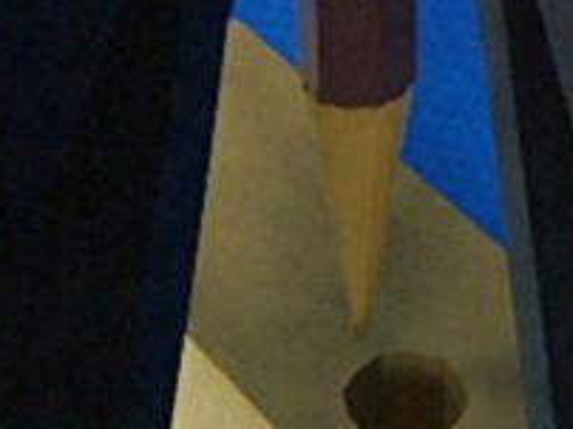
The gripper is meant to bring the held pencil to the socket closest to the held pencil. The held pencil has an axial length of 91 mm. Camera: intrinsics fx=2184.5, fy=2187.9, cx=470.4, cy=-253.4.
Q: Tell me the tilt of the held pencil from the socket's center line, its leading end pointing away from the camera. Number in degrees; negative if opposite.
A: -5
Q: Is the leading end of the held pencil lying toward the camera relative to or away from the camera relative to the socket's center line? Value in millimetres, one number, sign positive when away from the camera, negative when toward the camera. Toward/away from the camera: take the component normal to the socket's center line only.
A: 2.2
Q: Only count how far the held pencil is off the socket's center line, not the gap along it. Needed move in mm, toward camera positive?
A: 2.2 mm
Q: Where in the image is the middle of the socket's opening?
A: [405, 397]
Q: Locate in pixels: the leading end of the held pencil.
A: [361, 340]
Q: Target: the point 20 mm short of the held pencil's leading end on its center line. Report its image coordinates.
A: [357, 76]
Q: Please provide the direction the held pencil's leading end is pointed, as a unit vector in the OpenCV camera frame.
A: [-0.01, 0.90, 0.43]
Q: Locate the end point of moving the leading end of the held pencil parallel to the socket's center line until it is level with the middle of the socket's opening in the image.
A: [362, 372]
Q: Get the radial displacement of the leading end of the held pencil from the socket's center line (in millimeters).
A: 3.5 mm
